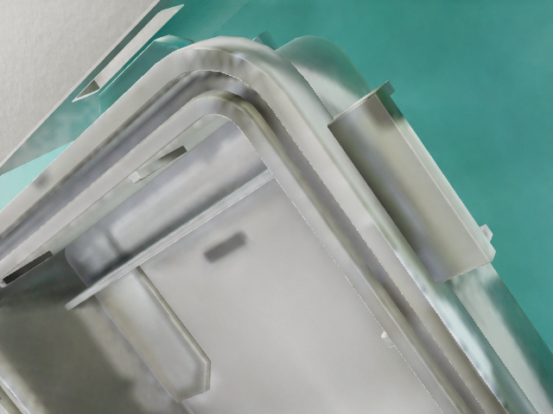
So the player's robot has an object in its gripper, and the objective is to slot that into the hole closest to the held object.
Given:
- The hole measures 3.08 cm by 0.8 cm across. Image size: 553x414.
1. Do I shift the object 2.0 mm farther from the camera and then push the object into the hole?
No. That move goes the wrong way. Shift the object 2.0 mm closer to the camera. Then guide it straight in.
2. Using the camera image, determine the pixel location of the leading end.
(132, 65)
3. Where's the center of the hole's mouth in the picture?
(125, 55)
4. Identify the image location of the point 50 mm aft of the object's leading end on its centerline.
(271, 255)
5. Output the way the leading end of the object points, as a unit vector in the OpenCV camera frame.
[-0.58, -0.81, -0.10]
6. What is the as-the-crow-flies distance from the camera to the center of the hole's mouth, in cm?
14.2 cm
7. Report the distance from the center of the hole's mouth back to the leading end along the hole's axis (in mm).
2.1 mm
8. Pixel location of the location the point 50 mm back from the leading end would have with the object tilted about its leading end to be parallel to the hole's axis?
(270, 256)
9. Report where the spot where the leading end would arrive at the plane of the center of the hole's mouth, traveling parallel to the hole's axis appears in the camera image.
(126, 57)
